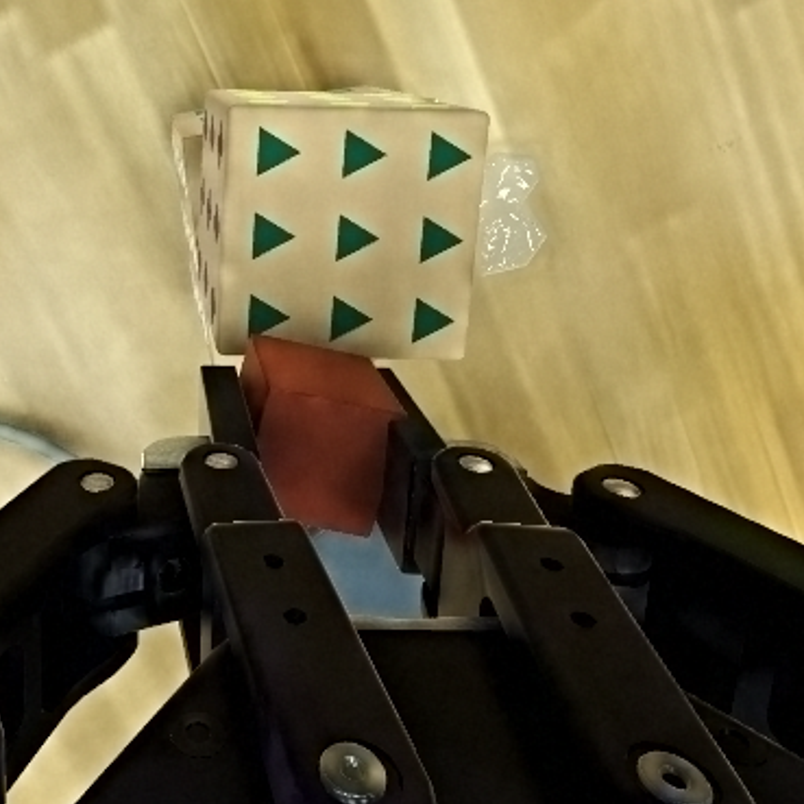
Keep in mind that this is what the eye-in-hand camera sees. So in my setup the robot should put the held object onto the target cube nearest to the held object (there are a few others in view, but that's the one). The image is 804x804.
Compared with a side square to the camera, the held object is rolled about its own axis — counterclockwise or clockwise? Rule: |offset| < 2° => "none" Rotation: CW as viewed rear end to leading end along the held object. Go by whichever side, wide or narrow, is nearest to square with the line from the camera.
Clockwise
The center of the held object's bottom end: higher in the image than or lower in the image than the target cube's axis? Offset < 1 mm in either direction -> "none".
Lower
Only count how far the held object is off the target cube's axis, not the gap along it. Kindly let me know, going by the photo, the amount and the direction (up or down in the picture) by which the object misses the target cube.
Down, 32.3 mm
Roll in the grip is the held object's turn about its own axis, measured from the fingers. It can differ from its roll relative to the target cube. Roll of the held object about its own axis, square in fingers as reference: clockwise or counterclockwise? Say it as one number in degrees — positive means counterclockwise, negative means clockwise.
-11.8
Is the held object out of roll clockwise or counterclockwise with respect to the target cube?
Clockwise
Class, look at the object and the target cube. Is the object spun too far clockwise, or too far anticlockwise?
clockwise
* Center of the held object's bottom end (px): (294, 399)
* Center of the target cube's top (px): (351, 238)
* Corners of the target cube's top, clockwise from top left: (229, 106), (493, 113), (465, 362), (217, 357)
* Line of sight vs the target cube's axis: 20.1°
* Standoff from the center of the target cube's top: 6.8 mm
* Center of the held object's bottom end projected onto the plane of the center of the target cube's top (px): (288, 385)
